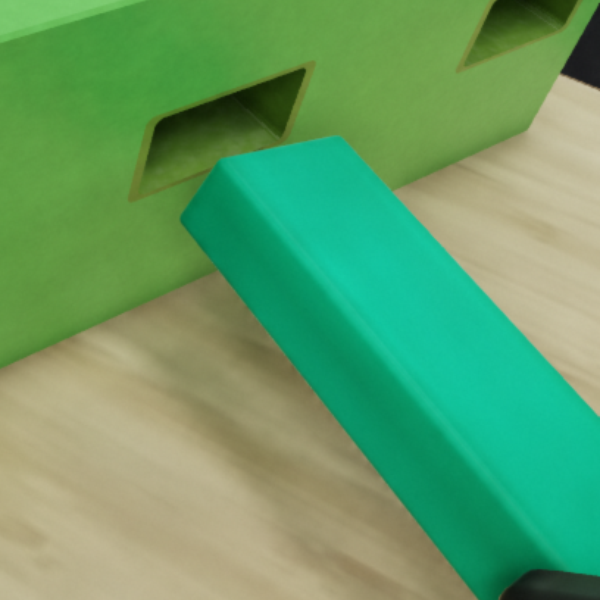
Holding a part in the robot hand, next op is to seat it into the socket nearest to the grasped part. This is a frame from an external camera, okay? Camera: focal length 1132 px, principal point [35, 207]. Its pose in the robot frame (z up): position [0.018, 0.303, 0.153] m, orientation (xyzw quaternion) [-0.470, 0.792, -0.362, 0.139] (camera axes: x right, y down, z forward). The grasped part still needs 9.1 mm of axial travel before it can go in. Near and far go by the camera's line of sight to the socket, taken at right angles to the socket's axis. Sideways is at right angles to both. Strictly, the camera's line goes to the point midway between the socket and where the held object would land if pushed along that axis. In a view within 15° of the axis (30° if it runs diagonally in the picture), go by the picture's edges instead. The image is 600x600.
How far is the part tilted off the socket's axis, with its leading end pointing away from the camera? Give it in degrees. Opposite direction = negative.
-5.0

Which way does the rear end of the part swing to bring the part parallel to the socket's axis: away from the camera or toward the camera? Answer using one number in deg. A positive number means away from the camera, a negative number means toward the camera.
-5.0

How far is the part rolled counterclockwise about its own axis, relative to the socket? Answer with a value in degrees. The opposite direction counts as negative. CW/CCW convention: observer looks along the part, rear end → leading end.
-13.1

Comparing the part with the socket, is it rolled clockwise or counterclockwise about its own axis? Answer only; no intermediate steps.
clockwise

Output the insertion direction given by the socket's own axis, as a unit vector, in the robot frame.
[1.00, 0.03, 0.00]

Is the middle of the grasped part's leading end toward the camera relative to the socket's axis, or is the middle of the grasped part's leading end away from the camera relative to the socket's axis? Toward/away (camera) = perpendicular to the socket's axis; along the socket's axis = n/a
away

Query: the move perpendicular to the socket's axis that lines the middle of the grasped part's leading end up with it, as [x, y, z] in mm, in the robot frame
[0.0, 0.4, 1.9]

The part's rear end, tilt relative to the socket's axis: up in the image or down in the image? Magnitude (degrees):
5.7° down

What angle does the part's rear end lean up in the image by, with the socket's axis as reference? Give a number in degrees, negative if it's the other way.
-5.7

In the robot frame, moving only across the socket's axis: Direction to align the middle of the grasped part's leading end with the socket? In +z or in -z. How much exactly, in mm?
1.9 mm +z

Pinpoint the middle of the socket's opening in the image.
[223, 130]

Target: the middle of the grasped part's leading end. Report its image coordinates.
[259, 174]

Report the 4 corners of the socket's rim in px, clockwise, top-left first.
[156, 120], [308, 66], [281, 139], [136, 196]

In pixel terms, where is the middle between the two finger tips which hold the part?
[594, 594]

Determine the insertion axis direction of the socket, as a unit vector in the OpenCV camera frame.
[-0.55, -0.63, 0.55]

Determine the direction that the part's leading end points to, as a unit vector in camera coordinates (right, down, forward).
[-0.52, -0.72, 0.45]

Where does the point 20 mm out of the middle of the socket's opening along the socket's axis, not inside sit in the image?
[308, 210]
